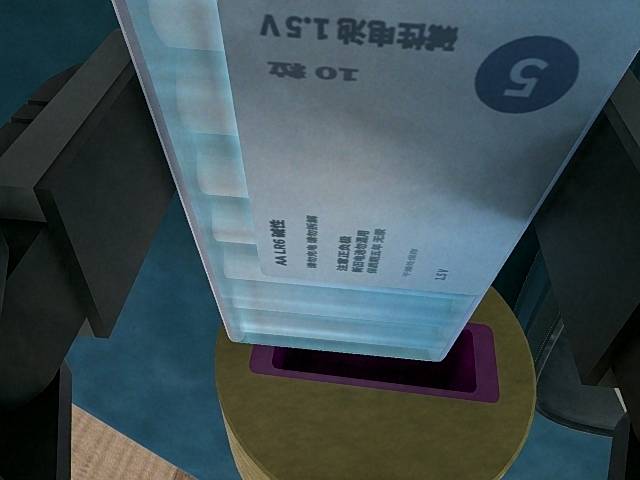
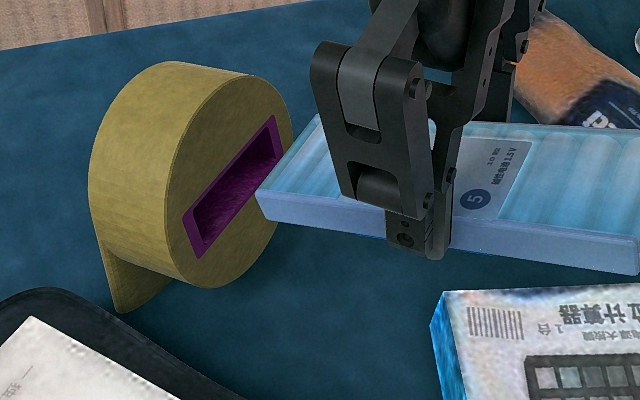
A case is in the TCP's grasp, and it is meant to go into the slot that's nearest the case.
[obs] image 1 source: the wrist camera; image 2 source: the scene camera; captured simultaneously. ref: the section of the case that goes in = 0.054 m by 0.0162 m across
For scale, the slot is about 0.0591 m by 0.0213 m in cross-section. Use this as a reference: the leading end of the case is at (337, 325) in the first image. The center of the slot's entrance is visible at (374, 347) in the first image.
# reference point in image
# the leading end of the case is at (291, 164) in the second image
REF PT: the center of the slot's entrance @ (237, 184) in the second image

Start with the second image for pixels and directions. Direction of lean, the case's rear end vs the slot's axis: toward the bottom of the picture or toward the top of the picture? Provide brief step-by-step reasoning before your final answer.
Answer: Leading end at (291, 164)
50 mm back along its center line: (394, 173)
If it were straight, that would be at (398, 191)
The difference has a component of 15.3 px toward the top of the picture
At about 2.56 px/mm, that's 15.3 / 2.56 = 6.0 mm
Its rear end leans asin(6.0 / 50) = 7° that way, so its leading end points toward the bottom of the picture
Answer: Up

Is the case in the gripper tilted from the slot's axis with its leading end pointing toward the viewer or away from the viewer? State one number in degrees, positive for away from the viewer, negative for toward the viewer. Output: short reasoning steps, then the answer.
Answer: If it were straight, the case would be seen about 61° from end-on
It's seen about 54° from end-on
Its rear end leans 61 - 54 = 7° toward the viewer, so its leading end points away from the viewer
Answer: 7

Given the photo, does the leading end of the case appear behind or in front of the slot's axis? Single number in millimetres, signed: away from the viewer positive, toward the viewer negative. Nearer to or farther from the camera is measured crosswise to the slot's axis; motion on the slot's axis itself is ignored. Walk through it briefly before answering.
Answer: The second image: leading end at (291, 164), slot at (237, 184)
The first image: leading end at (337, 325), slot at (374, 347)
Let g be the gap along the axis, d the offset away from the second image's camera, and s the offset downward in the second image
s ≈ -13.9 mm
In the second image it looks 19.7 mm out along the axis: 0.84 g + 0.54 d + 0.01 s = 19.7
In the first image it looks -10.6 mm across the axis (right is positive): -0.77 d + 0.64 s = -10.6
Solving: g = 22.2 mm, d = 2.2 mm
Answer: 2.2

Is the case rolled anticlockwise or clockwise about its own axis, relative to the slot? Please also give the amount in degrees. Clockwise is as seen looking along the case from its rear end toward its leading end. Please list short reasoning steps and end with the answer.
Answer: Across its leading end, its midline runs from (284, 150) to (297, 178)
Matched to the slot, that would run from (285, 150) to (296, 178)
So it's rolled about 1° anticlockwise
Answer: Anticlockwise, 1°
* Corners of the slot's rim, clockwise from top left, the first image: (282, 306), (472, 329), (477, 393), (270, 367)
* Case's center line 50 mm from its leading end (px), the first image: (349, 219)
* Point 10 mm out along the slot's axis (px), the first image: (378, 330)
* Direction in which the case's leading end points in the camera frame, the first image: [-0.01, 0.51, 0.86]
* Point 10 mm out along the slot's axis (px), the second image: (256, 189)
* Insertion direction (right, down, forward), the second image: [-0.86, -0.23, 0.45]
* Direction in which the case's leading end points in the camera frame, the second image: [-0.82, -0.10, 0.56]
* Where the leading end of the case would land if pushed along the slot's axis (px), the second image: (247, 153)
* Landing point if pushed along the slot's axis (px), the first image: (332, 366)
